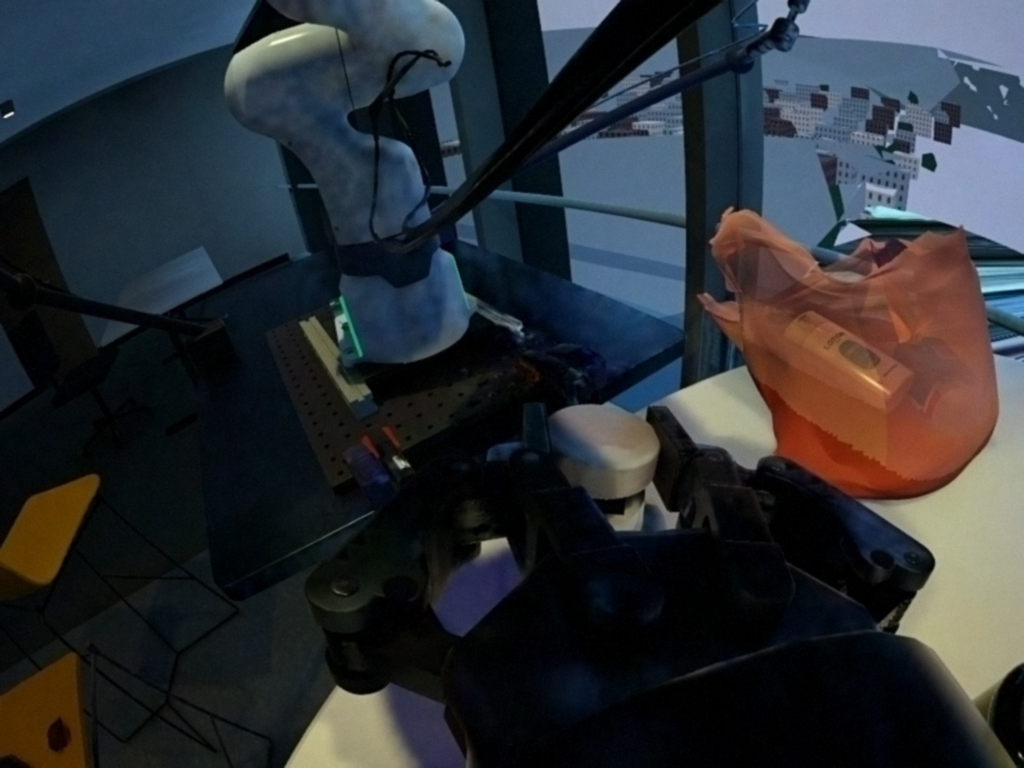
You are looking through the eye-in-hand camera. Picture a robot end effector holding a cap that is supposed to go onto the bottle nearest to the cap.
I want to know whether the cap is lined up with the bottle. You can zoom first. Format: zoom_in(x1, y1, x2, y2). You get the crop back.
zoom_in(510, 380, 720, 590)
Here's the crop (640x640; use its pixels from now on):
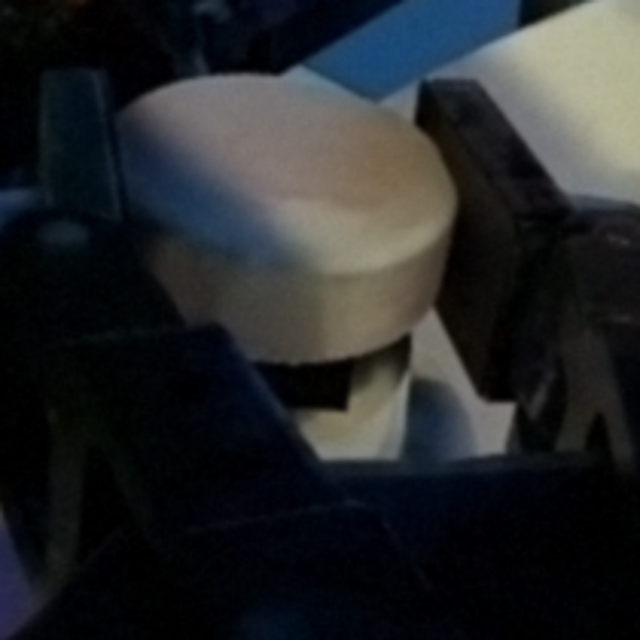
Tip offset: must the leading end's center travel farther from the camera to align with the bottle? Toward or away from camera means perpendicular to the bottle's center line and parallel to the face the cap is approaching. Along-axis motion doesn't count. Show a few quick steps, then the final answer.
Leading end at (266, 251), bottle at (268, 338)
Gap along the axis ≈ 16.5 mm
Pushed straight on, it lands at (267, 348)
Its miss has a component of 10.2 px closer to the camera
Scale that way ≈ 6.15 px/mm
Offset = 10.2 / 6.15 = 1.7 mm
=> yes
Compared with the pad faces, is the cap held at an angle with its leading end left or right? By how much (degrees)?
left, 1°
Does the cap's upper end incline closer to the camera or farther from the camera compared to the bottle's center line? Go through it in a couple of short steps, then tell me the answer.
If it were straight, the cap would be seen about 45° from end-on
It's seen about 55° from end-on
Its upper end leans 55 - 45 = 10° farther from the camera, so its leading end points closer to the camera
=> farther
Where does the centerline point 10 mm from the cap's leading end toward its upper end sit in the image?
(278, 177)
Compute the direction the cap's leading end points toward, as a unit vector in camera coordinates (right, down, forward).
[-0.05, 0.89, 0.45]
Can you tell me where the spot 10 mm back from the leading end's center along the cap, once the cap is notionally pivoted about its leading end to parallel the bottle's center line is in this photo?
(264, 186)
